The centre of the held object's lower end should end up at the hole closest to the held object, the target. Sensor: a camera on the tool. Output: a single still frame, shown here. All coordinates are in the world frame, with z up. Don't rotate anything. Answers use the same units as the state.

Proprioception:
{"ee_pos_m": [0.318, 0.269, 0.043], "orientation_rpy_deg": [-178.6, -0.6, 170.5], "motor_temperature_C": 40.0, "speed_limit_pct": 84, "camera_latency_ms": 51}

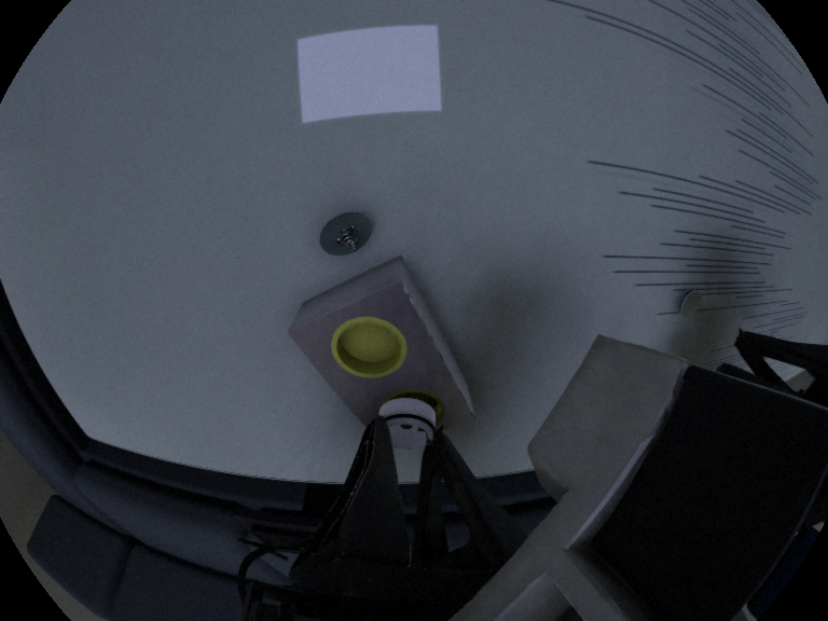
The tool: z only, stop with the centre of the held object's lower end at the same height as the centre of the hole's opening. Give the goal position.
[0.318, 0.269, 0.038]
